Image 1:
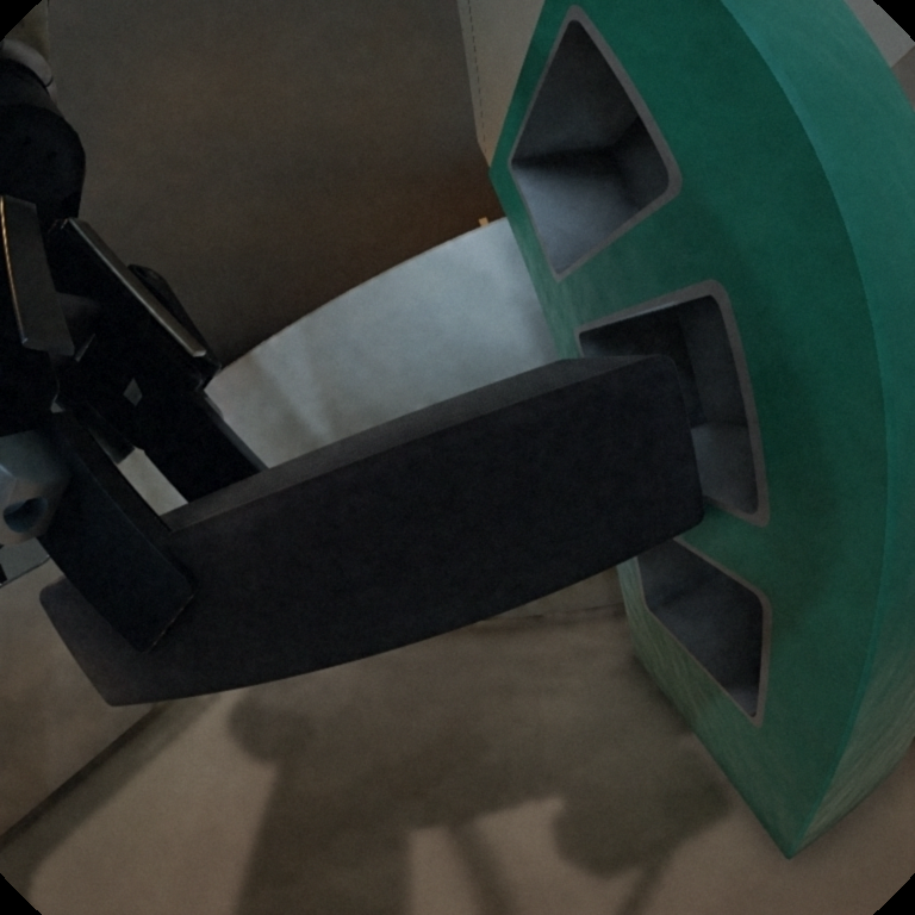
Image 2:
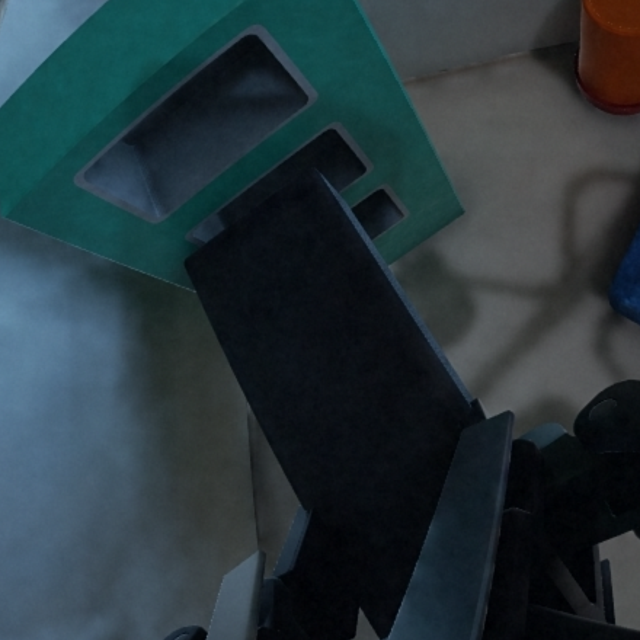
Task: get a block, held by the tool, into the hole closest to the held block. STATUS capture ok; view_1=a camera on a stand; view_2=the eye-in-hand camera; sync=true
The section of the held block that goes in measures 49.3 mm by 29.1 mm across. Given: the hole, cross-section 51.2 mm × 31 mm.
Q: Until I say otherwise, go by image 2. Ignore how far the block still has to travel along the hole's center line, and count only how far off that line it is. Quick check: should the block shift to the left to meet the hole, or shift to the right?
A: It should shift to the right.
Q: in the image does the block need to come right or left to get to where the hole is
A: right
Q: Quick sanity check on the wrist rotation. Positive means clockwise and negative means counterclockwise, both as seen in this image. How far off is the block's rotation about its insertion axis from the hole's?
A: 2°
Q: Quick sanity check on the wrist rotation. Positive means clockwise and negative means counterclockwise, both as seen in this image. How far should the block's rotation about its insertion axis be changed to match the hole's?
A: -2°
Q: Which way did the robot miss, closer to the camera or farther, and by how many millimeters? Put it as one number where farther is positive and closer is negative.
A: +7.3 mm
